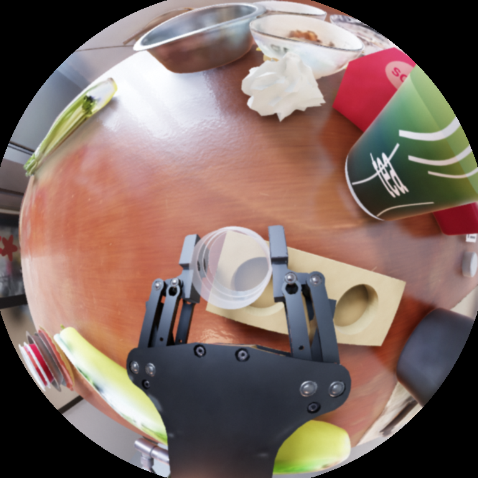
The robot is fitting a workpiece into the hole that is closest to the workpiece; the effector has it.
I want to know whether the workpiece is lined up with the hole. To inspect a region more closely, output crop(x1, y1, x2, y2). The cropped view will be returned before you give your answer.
crop(160, 160, 340, 340)
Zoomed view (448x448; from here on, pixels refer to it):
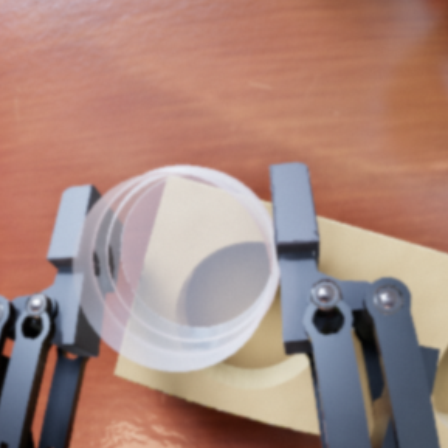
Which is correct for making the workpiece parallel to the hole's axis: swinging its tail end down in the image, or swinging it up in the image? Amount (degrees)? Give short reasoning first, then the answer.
Leading end at (195, 252)
20 mm back along its center line: (172, 271)
If it were straight, that would be at (178, 263)
The difference has a component of 7.7 px down in the image
At about 5.73 px/mm, that's 7.7 / 5.73 = 1.3 mm
Its tail end leans asin(1.3 / 20) = 4° that way, so its leading end points up in the image
Answer: 4° up
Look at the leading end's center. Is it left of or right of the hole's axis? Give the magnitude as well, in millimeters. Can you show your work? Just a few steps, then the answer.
Leading end at (195, 252), hole at (252, 318)
Gap along the axis ≈ 11.0 mm
Pushed straight in, it lands at (201, 248)
Its miss has a component of 51.3 px left
Scale that way ≈ 4.1 px/mm
Offset = 51.3 / 4.1 = 12.5 mm
Answer: 12.5 mm left
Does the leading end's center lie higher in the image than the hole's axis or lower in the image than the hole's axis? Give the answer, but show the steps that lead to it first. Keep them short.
Leading end at (195, 252), hole at (252, 318)
Gap along the axis ≈ 11.0 mm
Pushed straight in, it lands at (201, 248)
Its miss has a component of 69.6 px up in the image
Scale that way ≈ 4.03 px/mm
Offset = 69.6 / 4.03 = 17.3 mm
Answer: Higher
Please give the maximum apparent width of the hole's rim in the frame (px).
154
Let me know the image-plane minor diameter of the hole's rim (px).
147
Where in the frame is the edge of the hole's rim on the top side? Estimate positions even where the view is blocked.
(253, 241)
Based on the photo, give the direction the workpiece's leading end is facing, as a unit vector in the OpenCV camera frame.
[0.19, -0.03, 0.98]
